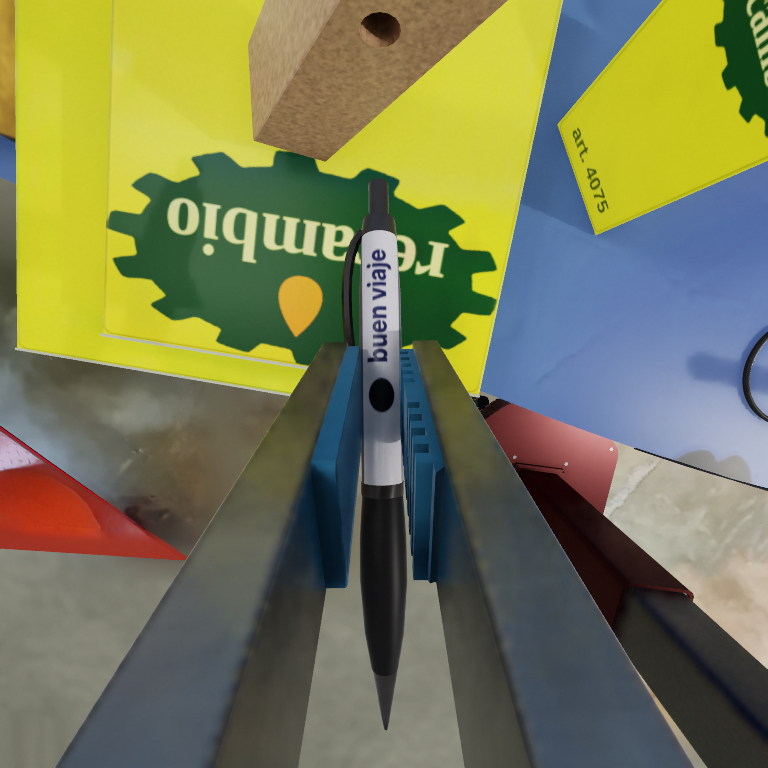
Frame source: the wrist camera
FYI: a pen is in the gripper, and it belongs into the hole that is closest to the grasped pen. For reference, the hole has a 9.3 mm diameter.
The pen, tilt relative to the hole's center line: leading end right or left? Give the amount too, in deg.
0.7° left
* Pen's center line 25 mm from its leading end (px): (379, 276)

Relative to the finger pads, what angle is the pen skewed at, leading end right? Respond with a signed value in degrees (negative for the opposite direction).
0.2
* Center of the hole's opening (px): (380, 30)

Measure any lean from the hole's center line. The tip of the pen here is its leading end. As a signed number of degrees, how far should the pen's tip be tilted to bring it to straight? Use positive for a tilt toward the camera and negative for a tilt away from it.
+14.1°

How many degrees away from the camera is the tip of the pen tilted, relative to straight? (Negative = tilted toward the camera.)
14.1°
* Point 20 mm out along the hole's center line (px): (380, 129)

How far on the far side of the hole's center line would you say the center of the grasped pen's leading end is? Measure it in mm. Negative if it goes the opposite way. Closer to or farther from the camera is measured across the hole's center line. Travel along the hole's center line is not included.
8.8

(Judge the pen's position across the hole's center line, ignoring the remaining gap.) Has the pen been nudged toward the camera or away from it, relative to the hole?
Away from it
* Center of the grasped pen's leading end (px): (378, 184)

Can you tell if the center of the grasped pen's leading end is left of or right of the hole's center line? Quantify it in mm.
0.4 mm left
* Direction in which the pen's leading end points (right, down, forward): [-0.01, -1.00, 0.08]
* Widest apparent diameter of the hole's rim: 41 px
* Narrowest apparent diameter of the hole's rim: 35 px
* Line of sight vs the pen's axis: 55.5°
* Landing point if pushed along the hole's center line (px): (378, 60)
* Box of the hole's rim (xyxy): [359, 12, 400, 47]
